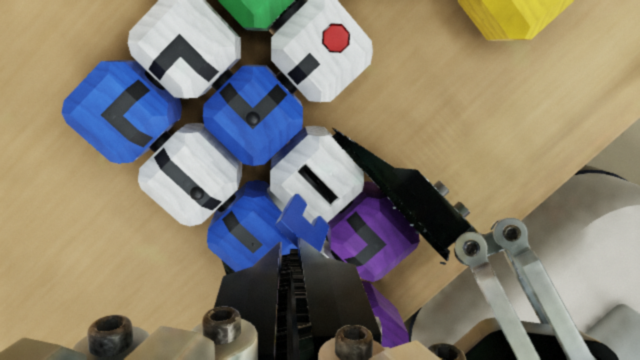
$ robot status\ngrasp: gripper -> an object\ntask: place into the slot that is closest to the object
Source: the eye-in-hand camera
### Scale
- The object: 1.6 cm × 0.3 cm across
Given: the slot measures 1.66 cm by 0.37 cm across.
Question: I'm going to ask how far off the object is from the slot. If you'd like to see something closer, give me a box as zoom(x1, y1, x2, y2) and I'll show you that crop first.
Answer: zoom(260, 140, 380, 260)
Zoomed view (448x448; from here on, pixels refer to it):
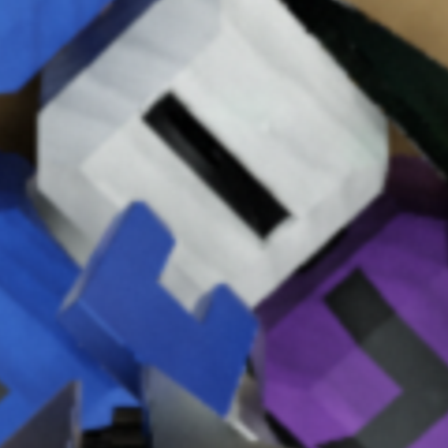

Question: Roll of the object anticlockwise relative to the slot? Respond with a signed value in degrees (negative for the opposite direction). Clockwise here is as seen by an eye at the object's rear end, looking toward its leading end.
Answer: 1

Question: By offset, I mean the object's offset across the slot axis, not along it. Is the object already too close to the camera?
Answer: No

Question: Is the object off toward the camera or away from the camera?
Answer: away from the camera

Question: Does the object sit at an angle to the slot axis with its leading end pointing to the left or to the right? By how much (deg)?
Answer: 16° right

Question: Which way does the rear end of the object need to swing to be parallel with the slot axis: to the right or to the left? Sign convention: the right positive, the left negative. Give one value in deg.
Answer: 16

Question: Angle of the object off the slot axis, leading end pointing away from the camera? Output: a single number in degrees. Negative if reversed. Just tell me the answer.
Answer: -3

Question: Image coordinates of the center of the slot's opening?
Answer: (217, 168)

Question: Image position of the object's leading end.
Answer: (193, 257)

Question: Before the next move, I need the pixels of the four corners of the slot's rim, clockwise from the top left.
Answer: (140, 120), (170, 91), (292, 215), (262, 242)

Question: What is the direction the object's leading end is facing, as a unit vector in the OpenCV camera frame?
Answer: [0.18, -0.37, 0.91]

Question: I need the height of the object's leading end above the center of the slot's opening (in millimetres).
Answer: 8.1

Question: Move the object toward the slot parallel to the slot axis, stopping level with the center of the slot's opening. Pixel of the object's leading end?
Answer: (187, 229)

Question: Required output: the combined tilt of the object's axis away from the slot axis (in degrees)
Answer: 16
